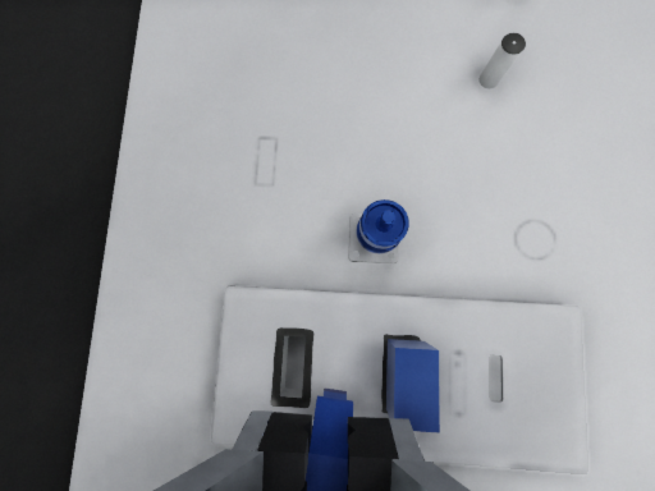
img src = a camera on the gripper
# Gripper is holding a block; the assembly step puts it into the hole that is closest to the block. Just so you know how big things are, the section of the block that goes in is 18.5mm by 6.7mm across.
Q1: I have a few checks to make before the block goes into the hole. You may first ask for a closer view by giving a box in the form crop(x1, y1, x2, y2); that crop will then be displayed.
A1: crop(230, 261, 460, 491)
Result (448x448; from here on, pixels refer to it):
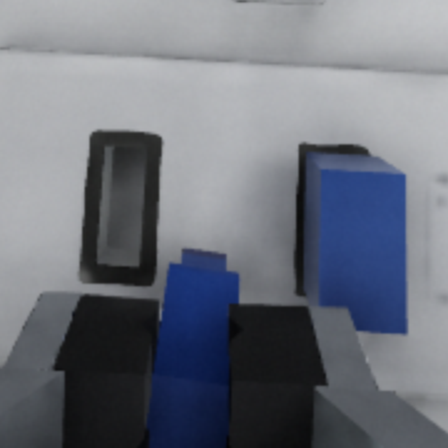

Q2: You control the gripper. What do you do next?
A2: Swing the block's back end 5 degrees nearer to the camera, pivoting on its leading end. Roll it 5 degrees anticlockwise, as seen from its back end. Move the block 17 mm to the left and 9 mm nearer to the camera. Then slide it straight in.

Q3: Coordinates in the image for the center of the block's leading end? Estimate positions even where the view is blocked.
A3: (196, 312)

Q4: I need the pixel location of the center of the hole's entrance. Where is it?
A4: (121, 206)

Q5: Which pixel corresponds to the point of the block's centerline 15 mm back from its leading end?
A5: (192, 368)

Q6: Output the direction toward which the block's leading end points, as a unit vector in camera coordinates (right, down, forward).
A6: [0.05, 0.05, 1.00]

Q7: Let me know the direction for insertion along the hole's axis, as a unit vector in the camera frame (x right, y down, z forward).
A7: [0.05, 0.14, 0.99]

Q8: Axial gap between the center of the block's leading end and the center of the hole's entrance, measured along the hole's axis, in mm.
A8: Hard to tell when looking along the axis: roughly 6 to 18 mm. A look from the side would settle it.

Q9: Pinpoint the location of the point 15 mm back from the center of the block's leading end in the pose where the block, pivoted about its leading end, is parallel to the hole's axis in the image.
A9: (191, 356)

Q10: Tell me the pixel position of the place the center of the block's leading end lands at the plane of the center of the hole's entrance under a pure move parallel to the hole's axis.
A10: (198, 293)
